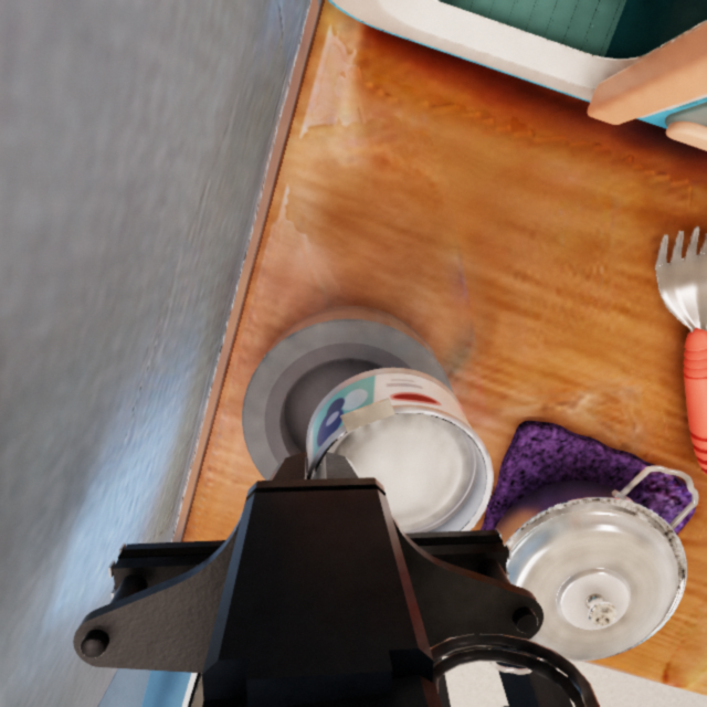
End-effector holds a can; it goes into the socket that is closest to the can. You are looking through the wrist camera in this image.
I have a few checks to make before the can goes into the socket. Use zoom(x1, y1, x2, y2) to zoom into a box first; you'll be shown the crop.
zoom(190, 280, 600, 690)
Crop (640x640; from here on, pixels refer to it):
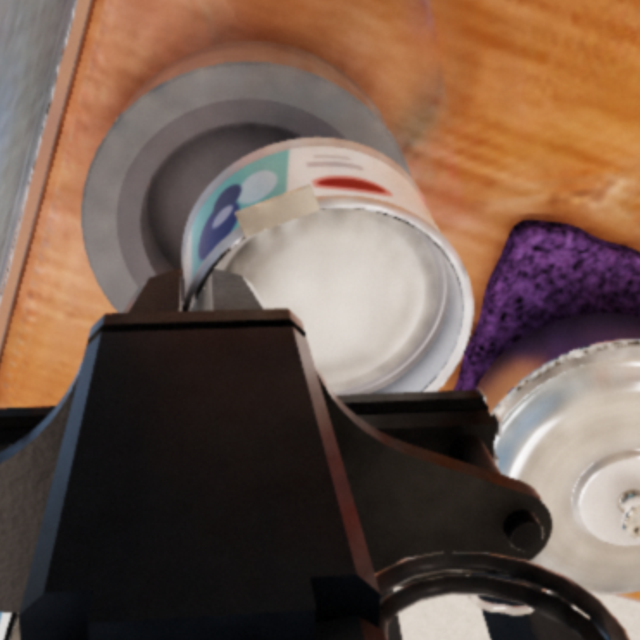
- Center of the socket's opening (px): (248, 226)
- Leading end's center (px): (308, 250)
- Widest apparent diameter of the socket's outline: 217 px
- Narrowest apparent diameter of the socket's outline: 199 px
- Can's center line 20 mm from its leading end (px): (320, 296)
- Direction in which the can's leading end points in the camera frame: [-0.08, -0.39, 0.92]
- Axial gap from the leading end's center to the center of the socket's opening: 38 mm
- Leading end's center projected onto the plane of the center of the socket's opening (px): (302, 197)
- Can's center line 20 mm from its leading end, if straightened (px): (312, 287)
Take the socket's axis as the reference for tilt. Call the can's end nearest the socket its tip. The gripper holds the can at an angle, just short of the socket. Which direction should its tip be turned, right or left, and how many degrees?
Right, 5 degrees
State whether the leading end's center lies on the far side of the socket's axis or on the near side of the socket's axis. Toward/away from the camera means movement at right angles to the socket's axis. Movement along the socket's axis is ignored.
Near side
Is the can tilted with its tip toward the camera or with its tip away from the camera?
It's tilted 7° with its tip toward the camera.
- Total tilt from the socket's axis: 9 deg
